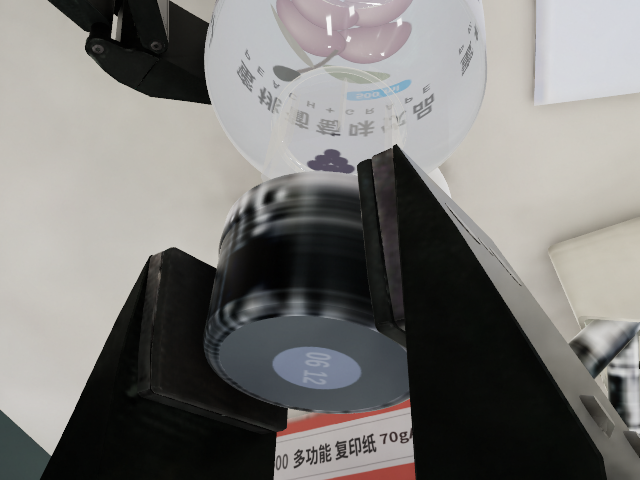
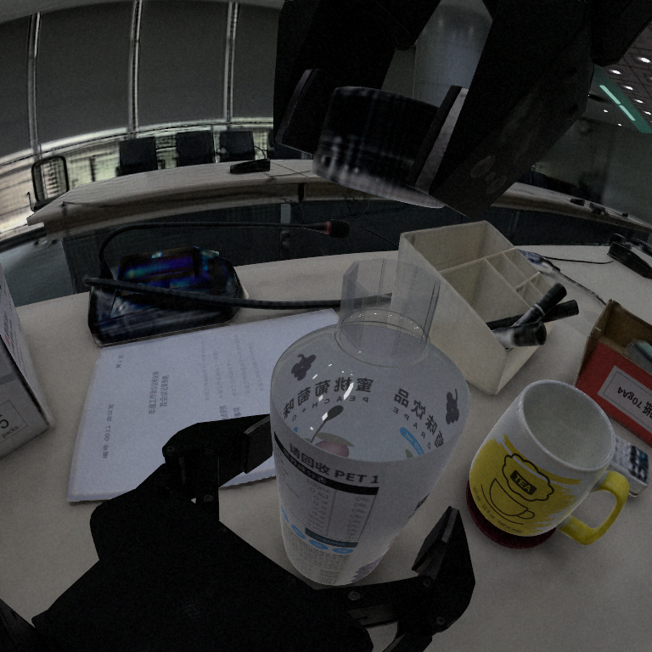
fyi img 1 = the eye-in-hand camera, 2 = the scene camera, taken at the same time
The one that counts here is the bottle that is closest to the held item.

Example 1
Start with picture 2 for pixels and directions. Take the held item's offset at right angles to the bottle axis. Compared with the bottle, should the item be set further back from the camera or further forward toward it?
Further back
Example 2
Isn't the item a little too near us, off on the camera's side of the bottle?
Yes
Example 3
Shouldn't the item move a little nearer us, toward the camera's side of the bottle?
No
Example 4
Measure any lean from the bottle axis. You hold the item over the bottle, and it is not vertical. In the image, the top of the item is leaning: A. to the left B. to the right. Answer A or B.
B
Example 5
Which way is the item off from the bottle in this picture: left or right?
left
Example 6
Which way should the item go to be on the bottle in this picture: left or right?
right
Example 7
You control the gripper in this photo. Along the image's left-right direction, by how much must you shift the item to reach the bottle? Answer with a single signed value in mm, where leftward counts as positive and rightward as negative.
-6.8 mm
